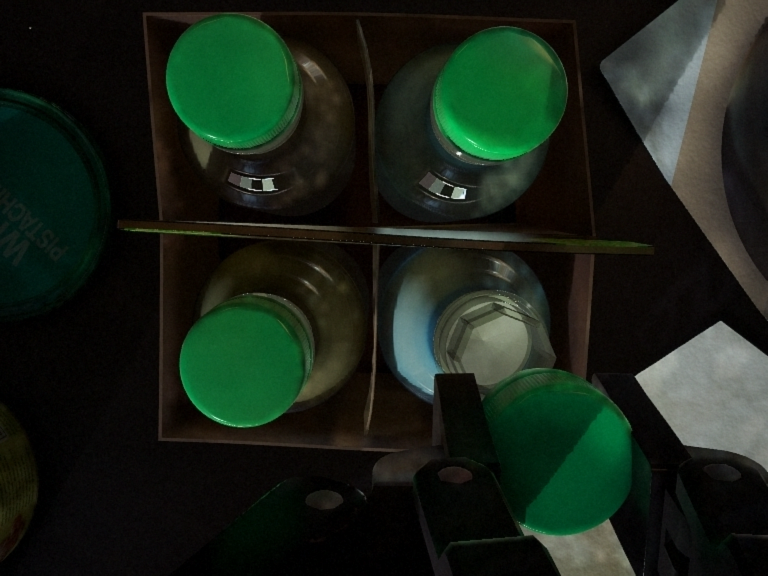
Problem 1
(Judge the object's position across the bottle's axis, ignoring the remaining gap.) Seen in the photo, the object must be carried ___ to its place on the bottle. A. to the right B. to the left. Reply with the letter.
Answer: B
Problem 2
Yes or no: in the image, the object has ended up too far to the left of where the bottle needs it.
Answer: No
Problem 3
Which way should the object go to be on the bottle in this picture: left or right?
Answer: left
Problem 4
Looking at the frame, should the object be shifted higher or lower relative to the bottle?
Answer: Higher
